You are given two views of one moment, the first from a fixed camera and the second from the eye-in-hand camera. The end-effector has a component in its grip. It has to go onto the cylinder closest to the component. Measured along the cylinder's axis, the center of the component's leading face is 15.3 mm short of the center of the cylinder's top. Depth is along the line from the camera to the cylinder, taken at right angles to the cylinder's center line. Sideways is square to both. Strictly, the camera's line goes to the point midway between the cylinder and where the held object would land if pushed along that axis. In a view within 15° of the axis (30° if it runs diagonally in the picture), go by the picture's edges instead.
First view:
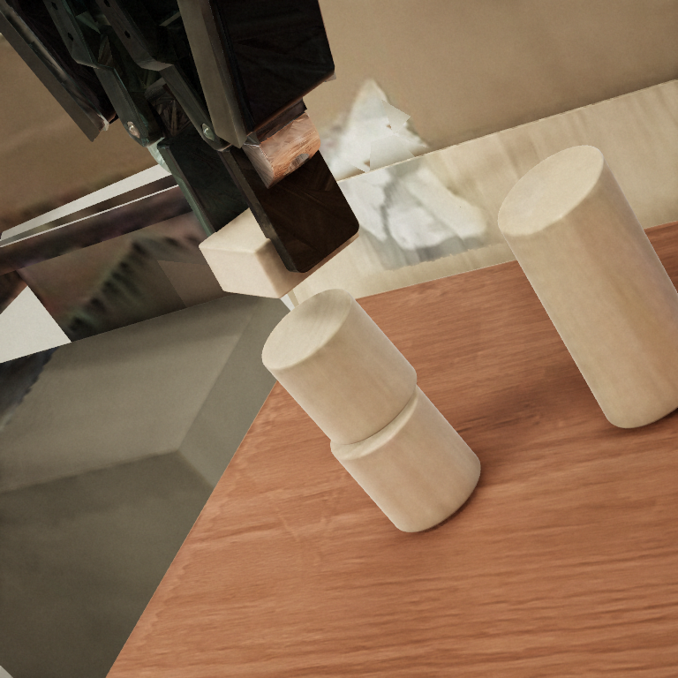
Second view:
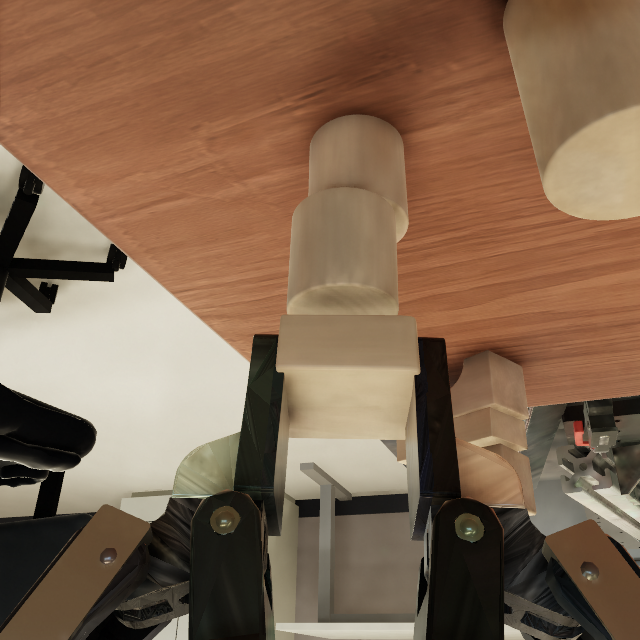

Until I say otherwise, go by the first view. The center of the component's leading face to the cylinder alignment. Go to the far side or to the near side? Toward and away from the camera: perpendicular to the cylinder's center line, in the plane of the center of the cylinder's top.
Near side
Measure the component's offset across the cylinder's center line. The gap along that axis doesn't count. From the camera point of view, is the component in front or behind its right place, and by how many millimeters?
Behind, 1.1 mm
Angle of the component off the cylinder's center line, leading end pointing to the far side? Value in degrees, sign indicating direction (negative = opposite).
-4
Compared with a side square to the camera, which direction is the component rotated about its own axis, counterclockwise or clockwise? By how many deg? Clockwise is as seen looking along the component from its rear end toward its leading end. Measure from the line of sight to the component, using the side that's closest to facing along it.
24° counterclockwise
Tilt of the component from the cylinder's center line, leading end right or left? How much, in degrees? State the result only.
11° left
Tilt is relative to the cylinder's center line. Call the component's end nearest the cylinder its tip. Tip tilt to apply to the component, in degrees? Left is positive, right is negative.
-11°
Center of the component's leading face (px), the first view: [292, 263]
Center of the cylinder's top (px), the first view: [305, 327]
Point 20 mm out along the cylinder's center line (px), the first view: [258, 273]
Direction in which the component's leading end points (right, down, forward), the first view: [0.46, 0.81, 0.36]
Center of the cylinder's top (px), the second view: [341, 313]
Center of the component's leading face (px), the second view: [348, 354]
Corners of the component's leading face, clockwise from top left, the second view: [280, 312], [418, 313], [408, 390], [289, 388]
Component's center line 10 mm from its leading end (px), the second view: [348, 389]
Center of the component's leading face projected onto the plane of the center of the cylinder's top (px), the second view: [348, 297]
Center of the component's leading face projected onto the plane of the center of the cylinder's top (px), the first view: [327, 304]
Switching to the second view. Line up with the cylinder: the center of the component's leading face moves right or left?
Left
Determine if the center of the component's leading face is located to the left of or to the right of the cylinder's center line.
Right
